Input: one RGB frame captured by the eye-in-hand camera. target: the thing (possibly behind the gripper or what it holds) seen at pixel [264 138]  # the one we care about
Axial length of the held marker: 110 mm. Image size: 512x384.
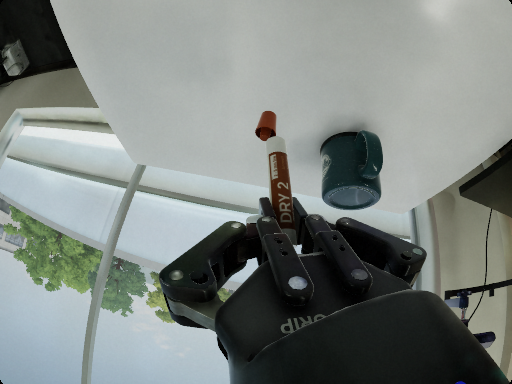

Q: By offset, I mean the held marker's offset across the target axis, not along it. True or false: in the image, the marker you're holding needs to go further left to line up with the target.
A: True
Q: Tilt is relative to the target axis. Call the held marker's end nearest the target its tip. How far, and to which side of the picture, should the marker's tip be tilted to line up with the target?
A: 11° to the right
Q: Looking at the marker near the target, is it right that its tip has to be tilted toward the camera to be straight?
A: Yes
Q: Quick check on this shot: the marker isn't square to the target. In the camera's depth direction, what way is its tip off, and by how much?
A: Away from the camera, 3°
